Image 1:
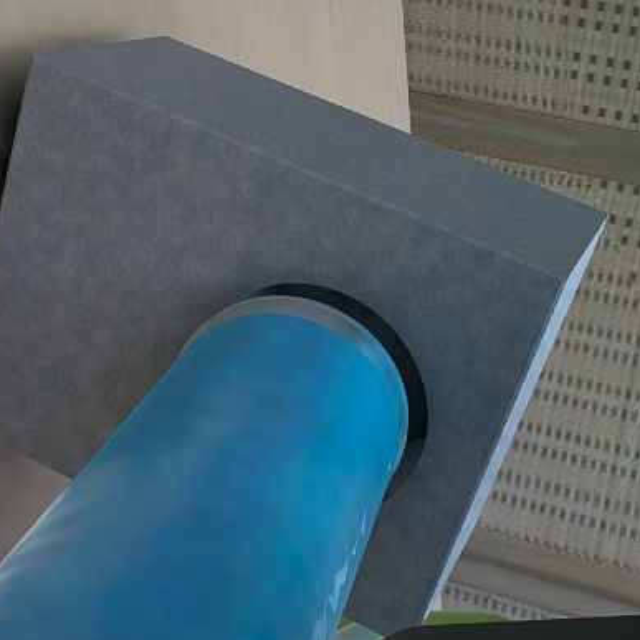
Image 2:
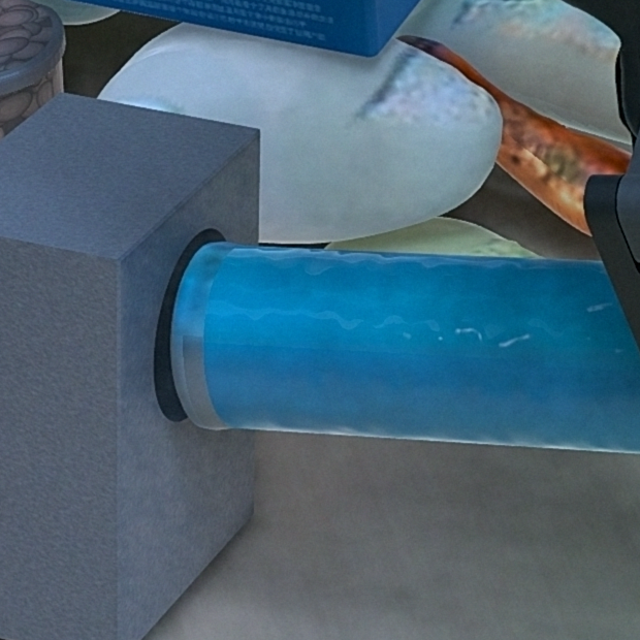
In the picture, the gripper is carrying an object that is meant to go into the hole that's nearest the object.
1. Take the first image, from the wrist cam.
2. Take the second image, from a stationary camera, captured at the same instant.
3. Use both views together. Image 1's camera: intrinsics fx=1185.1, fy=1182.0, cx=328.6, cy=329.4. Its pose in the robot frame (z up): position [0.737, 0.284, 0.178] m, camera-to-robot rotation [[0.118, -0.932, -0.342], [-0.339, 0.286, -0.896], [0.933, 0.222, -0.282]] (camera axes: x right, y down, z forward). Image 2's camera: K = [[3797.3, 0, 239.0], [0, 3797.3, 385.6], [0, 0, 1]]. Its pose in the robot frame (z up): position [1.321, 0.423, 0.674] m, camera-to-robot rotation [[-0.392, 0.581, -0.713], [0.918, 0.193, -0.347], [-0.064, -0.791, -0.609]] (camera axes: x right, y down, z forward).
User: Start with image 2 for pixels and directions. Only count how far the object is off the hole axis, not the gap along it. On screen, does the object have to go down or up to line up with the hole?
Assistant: Up

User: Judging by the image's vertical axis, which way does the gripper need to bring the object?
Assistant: Up

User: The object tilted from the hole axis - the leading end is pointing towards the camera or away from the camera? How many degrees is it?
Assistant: 3° away

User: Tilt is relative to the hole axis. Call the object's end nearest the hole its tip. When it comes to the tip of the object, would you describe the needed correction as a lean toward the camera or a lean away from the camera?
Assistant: Toward

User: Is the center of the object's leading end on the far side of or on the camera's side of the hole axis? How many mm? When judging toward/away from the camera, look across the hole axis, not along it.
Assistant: 1.1 mm to the far side

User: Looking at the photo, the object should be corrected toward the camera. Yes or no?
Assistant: Yes

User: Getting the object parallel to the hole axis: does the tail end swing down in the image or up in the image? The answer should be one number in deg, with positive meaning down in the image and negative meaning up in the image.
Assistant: 8

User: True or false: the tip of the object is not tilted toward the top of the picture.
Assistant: True

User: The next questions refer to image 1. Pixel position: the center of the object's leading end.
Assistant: [291, 405]

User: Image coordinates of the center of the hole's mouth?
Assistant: [306, 404]

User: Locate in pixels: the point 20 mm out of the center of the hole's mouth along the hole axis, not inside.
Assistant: [267, 441]

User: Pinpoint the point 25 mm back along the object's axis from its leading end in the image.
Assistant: [256, 465]

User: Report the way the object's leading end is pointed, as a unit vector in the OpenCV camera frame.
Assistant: [0.21, -0.36, 0.91]

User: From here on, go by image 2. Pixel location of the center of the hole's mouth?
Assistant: [194, 325]

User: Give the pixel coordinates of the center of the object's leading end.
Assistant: [205, 335]

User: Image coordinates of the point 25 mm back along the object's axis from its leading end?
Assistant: [298, 339]

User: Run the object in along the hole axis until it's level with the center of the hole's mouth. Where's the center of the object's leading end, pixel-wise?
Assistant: [194, 332]

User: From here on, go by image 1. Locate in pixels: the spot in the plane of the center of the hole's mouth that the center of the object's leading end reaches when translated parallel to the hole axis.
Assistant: [296, 400]
